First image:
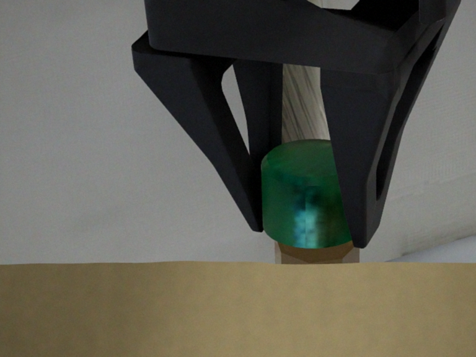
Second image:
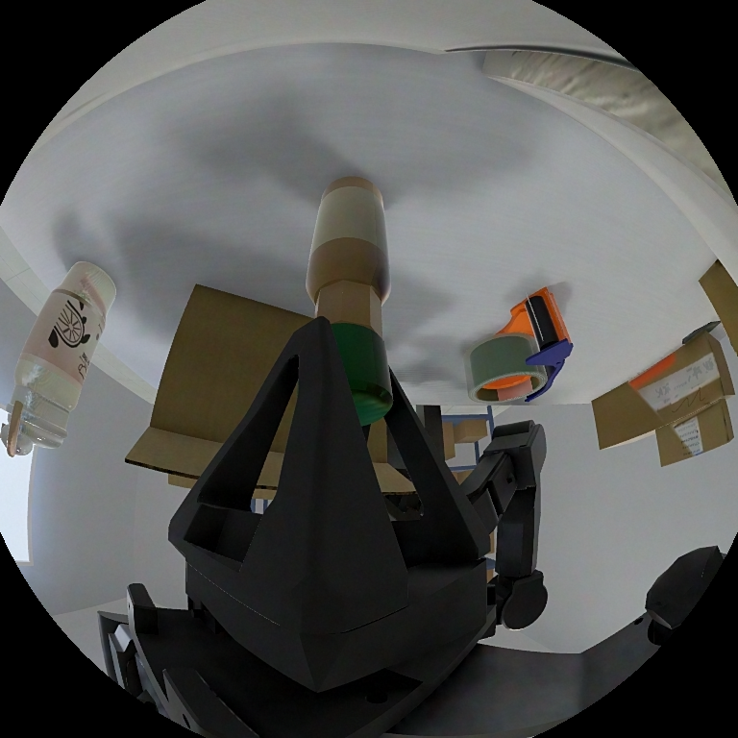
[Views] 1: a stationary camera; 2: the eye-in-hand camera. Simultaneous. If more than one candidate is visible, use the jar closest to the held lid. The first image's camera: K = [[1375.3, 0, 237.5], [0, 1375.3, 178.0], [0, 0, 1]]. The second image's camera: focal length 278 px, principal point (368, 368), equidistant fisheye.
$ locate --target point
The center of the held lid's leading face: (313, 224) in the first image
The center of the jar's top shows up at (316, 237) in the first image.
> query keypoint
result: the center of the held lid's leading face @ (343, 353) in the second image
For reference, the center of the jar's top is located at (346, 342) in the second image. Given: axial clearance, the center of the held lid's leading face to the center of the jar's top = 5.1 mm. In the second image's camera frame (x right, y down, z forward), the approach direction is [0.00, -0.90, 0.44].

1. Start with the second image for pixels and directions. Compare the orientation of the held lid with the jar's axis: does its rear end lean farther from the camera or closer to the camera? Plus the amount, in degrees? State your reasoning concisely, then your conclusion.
If it were straight, the held lid would be seen about 61° from end-on
It's seen about 52° from end-on
Its rear end leans 61 - 52 = 9° closer to the camera, so its leading end points farther from the camera
Final answer: closer, 9°

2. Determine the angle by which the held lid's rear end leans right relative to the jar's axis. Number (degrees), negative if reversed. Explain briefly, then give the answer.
Leading end at (343, 353)
10 mm back along its center line: (343, 376)
If it were straight, that would be at (342, 378)
The difference has a component of 1.6 px right
At about 2.91 px/mm, that's 1.6 / 2.91 = 0.5 mm
Its rear end leans asin(0.5 / 10) = 3° that way, so its leading end points left
Final answer: 3
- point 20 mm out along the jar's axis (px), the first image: (316, 184)
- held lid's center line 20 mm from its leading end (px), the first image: (312, 165)
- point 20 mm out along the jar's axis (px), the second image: (344, 392)
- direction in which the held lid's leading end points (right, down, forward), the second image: [-0.07, -0.82, 0.56]
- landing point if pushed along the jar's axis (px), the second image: (343, 341)
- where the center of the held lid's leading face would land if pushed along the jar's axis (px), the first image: (313, 237)
